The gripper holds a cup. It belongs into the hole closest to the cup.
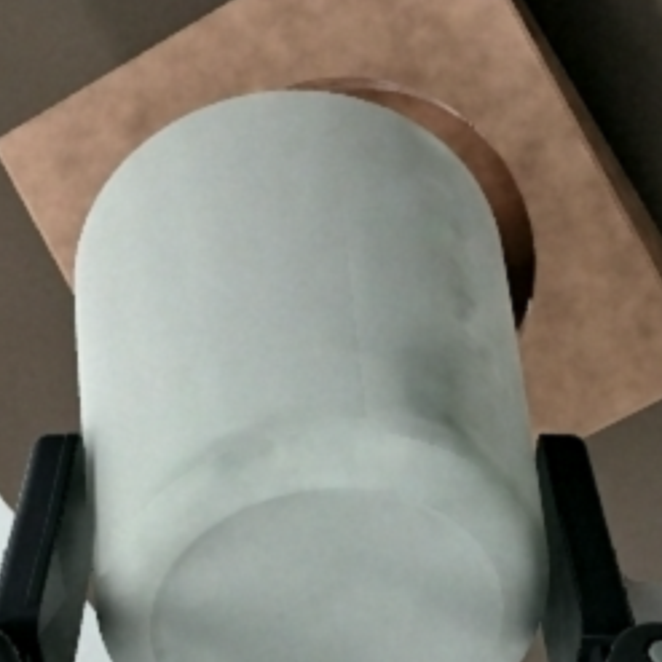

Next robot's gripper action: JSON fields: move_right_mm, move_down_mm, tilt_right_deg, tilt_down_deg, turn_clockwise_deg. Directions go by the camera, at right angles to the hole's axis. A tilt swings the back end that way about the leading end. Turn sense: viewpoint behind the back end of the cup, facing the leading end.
{"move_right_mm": 3.4, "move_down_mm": -1.5, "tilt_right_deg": -12, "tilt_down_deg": -26, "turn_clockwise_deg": 0}
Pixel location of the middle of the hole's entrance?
(344, 267)
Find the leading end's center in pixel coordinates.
(291, 289)
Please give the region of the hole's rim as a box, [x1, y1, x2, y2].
[161, 76, 535, 453]
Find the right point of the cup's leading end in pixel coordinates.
(502, 268)
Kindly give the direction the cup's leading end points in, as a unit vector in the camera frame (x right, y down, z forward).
[-0.09, -0.51, 0.85]
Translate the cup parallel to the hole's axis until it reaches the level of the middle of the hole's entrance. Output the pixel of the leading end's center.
(328, 274)
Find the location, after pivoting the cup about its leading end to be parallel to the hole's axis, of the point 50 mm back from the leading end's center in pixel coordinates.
(227, 315)
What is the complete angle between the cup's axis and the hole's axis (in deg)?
29°
